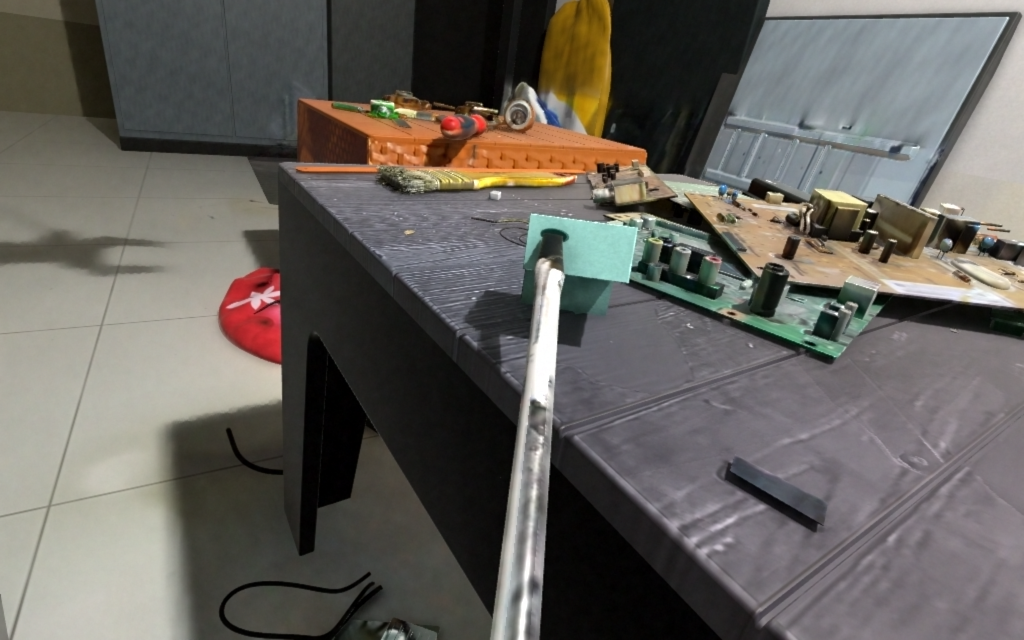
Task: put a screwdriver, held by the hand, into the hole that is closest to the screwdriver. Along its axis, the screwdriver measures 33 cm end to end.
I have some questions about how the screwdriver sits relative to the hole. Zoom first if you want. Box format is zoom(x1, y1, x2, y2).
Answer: zoom(510, 190, 610, 290)
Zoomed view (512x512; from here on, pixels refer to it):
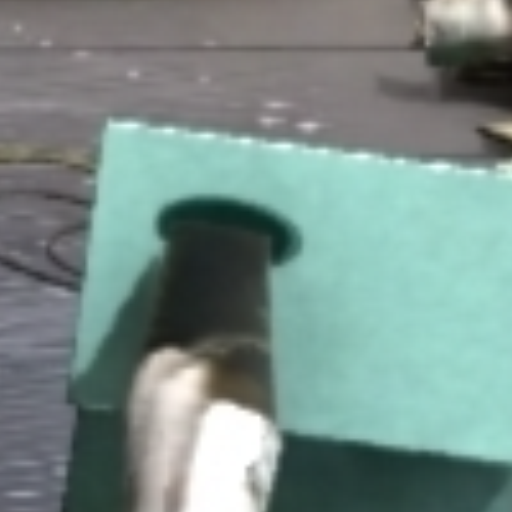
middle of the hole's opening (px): (228, 232)
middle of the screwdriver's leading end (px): (219, 230)
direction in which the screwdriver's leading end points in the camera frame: [0.11, -0.61, 0.79]
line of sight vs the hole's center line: 1 degree
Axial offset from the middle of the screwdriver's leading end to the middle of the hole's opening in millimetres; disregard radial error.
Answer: Hard to tell from nearly end-on: about 0 to 11 mm. A look from the side would settle it.
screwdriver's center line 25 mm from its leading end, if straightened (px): (224, 231)
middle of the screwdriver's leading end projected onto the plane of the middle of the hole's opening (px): (219, 230)
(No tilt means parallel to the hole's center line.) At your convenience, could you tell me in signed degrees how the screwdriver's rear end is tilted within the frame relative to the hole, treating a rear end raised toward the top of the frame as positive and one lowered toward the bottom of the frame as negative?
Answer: -28°
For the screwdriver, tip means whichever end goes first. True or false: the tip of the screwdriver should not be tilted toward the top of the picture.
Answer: True
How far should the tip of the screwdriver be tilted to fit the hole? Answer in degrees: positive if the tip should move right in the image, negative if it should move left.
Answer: -3°
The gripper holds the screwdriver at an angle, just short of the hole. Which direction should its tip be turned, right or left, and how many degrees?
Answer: Left, 3 degrees
